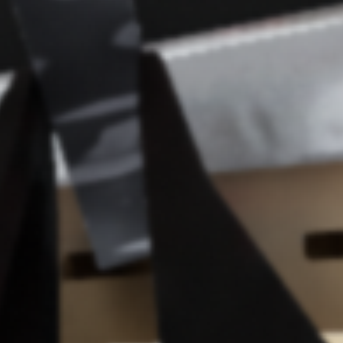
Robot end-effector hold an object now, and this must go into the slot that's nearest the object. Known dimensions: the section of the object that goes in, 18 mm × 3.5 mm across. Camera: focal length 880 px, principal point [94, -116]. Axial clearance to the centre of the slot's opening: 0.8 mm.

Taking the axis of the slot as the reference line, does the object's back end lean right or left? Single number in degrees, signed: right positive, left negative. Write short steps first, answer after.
Leading end at [141, 251]
50 mm back along its center line: [97, 91]
If it were straight, that would be at [101, 90]
The difference has a component of 4.1 px left
At about 6.07 px/mm, that's 4.1 / 6.07 = 0.7 mm
Its back end leans asin(0.7 / 50) = 1° that way, so its leading end points right
So: -1
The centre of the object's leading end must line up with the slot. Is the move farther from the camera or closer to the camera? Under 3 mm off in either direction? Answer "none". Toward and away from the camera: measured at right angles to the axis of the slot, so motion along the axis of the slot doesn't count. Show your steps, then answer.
Leading end at [141, 251], slot at [112, 263]
Gap along the axis ≈ 0.8 mm
Pushed straight in, it lands at [141, 253]
Its miss has a component of 0.5 px farther from the camera
Scale that way ≈ 4.7 px/mm
Offset = 0.5 / 4.7 = 0.1 mm
So: none
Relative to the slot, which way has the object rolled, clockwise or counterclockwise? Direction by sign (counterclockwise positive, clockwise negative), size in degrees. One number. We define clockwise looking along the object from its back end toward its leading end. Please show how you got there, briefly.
Across its leading end, its midline runs from [97, 263] to [184, 239]
Matched to the slot, that would run from [96, 255] to [186, 247]
So it's rolled about 11° counterclockwise
So: +11
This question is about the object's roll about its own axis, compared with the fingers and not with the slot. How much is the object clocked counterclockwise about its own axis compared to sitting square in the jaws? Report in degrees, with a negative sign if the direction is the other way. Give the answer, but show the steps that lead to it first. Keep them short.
Across its leading end, its midline runs from [97, 263] to [184, 239]
Square in the fingers, that would run from [96, 256] to [186, 246]
So it's rolled about 11° counterclockwise
So: +11
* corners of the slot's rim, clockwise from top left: [62, 253], [162, 245], [164, 272], [61, 281]
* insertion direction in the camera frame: [0.16, 0.78, 0.60]
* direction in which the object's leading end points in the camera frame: [0.18, 0.78, 0.60]
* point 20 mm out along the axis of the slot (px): [96, 206]
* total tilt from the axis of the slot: 1°
